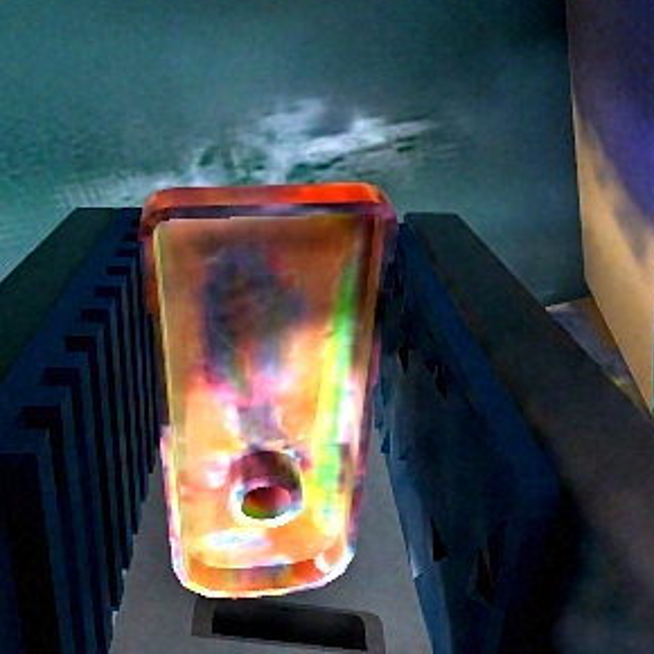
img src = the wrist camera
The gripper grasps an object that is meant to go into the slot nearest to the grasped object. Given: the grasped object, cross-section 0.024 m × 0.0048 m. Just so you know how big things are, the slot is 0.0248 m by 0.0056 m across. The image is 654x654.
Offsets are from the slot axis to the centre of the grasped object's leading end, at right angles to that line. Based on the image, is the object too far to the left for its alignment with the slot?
Yes

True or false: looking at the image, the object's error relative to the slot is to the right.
False

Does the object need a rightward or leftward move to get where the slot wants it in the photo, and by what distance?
Rightward, 6 mm

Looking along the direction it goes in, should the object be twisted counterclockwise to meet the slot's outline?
No.

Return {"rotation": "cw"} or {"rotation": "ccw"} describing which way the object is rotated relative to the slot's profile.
{"rotation": "ccw"}

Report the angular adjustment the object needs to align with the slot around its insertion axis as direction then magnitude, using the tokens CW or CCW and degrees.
CW 6

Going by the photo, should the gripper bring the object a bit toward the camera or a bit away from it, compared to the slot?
A bit away from the camera, 5 mm.

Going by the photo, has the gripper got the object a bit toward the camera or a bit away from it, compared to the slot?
A bit toward the camera, 5 mm.

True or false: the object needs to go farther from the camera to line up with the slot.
True

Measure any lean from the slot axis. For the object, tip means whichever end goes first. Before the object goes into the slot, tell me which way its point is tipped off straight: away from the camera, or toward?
Away

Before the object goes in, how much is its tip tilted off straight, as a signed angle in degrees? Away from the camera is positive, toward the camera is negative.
+3°

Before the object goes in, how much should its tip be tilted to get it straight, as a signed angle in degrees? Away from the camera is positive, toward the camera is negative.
-3°

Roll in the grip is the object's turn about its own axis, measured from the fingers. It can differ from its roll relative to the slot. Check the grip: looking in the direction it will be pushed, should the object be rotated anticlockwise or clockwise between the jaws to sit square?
It should be rotated clockwise between the jaws.

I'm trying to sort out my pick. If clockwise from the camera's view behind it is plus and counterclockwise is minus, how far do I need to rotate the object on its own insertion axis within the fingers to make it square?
5°

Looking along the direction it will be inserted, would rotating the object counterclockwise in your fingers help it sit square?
No

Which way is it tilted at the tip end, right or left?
right

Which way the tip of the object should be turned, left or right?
It should be turned to the left.

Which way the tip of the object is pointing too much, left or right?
It points too much to the right.
